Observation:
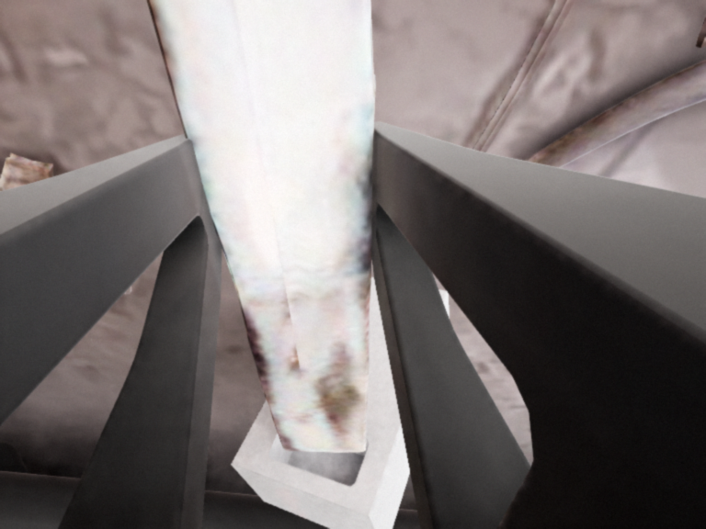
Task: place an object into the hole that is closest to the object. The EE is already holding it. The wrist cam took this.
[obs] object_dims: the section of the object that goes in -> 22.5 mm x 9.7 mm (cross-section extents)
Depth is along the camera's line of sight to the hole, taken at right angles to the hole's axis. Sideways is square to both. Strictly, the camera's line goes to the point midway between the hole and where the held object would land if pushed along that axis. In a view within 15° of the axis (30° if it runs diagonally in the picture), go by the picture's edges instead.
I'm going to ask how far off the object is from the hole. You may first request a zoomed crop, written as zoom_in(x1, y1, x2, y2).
zoom_in(90, 159, 460, 529)
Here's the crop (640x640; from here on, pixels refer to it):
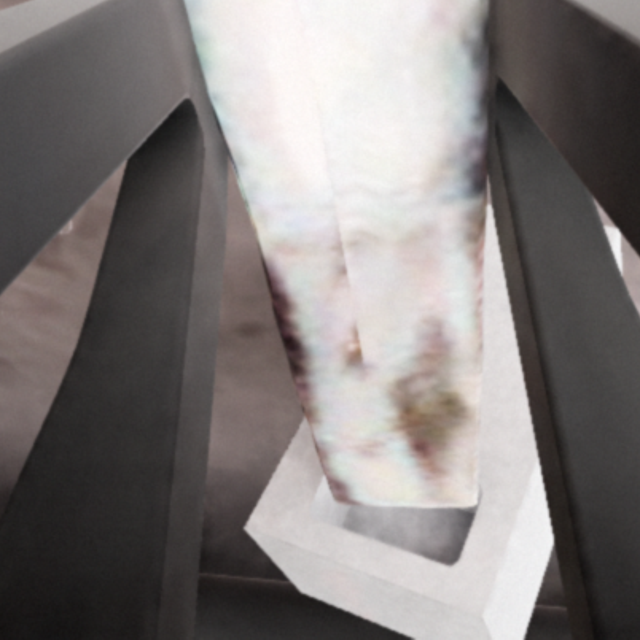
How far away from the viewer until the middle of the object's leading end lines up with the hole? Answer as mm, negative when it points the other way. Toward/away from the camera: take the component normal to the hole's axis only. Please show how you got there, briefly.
Leading end at (406, 482), hole at (395, 498)
Gap along the axis ≈ 9.8 mm
Pushed straight in, it lands at (418, 508)
Its miss has a component of 20.1 px toward the viewer
Scale that way ≈ 5.77 px/mm
Offset = 20.1 / 5.77 = 3.5 mm
Final answer: 3.5
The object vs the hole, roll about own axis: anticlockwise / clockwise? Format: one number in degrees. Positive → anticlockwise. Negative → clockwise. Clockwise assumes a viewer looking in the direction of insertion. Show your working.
Across its leading end, its midline runs from (337, 479) to (475, 485)
Matched to the hole, that would run from (344, 458) to (470, 506)
So it's rolled about 19° anticlockwise
Final answer: 19
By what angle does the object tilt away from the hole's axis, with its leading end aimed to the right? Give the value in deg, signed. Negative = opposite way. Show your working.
Leading end at (406, 482)
50 mm back along its center line: (373, 266)
If it were straight, that would be at (311, 289)
The difference has a component of 65.9 px to the right
At about 9.07 px/mm, that's 65.9 / 9.07 = 7.3 mm
Its back end leans asin(7.3 / 50) = 8° that way, so its leading end points to the left
Final answer: -8
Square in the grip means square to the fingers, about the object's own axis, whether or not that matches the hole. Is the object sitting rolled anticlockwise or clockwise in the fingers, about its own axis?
clockwise
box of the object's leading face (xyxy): [335, 452, 475, 512]
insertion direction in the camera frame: [0.17, 0.68, 0.71]
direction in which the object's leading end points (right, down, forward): [0.03, 0.73, 0.68]
